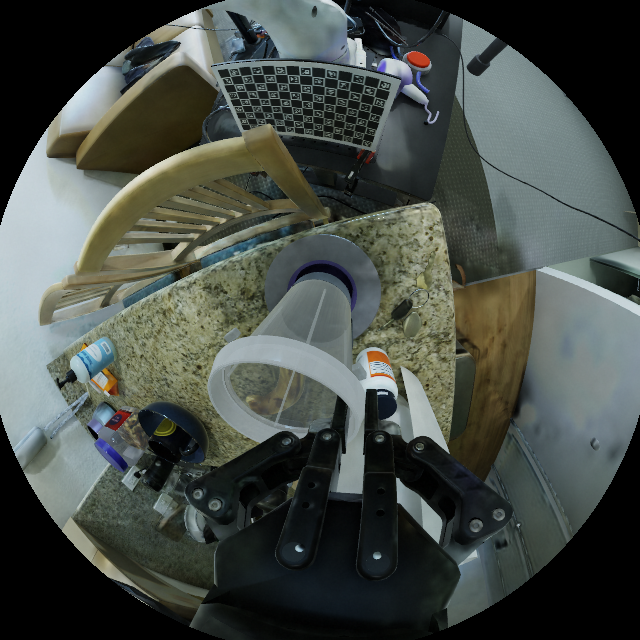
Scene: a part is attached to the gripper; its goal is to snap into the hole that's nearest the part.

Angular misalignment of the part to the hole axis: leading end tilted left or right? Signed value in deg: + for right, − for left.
+1
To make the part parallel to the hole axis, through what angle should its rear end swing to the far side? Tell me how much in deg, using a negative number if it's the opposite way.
-10
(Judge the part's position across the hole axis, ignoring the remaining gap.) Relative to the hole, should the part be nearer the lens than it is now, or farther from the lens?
Nearer
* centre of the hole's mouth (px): (321, 295)
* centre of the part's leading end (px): (320, 300)
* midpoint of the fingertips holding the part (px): (357, 400)
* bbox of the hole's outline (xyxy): [290, 263, 353, 324]
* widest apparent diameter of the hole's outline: 63 px
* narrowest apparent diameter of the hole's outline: 60 px
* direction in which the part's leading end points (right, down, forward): [0.16, -0.52, 0.84]
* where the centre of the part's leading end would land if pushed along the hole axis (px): (320, 298)
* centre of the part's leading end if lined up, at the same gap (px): (320, 297)
